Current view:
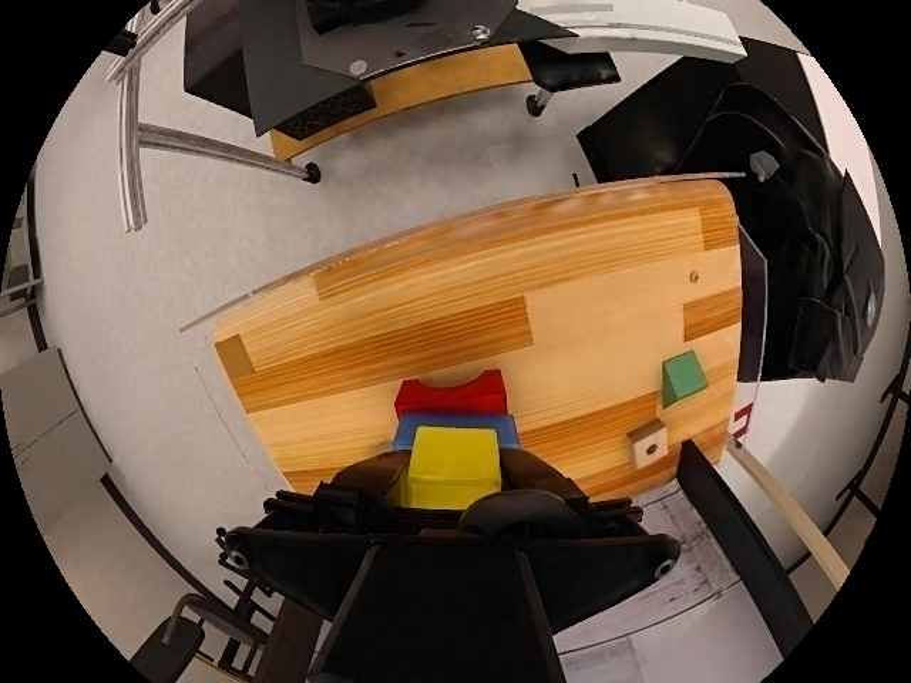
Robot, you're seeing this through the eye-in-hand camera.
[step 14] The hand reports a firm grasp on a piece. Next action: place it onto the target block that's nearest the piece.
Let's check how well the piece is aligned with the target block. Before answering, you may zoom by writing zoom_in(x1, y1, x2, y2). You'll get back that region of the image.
zoom_in(320, 280, 580, 540)
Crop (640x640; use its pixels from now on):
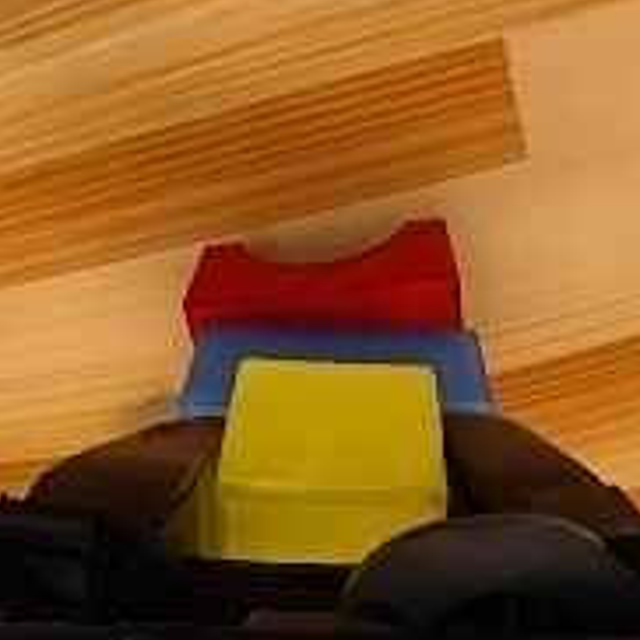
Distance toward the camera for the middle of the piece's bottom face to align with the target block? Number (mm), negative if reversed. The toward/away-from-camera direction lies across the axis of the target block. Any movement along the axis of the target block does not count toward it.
-20.7
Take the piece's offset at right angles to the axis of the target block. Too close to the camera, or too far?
Too close.
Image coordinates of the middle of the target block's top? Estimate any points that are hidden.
(336, 460)
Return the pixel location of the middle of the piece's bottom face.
(333, 428)
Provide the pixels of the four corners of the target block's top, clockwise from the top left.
(176, 398), (497, 403), (481, 508), (191, 503)
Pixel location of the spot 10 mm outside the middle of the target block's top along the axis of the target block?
(334, 495)
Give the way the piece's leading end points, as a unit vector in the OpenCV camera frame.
[0.02, -0.33, 0.94]
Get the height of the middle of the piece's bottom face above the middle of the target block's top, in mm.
14.8
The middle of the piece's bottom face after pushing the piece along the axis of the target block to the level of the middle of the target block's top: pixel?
(336, 377)
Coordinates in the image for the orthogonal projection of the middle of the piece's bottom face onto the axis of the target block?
(333, 513)
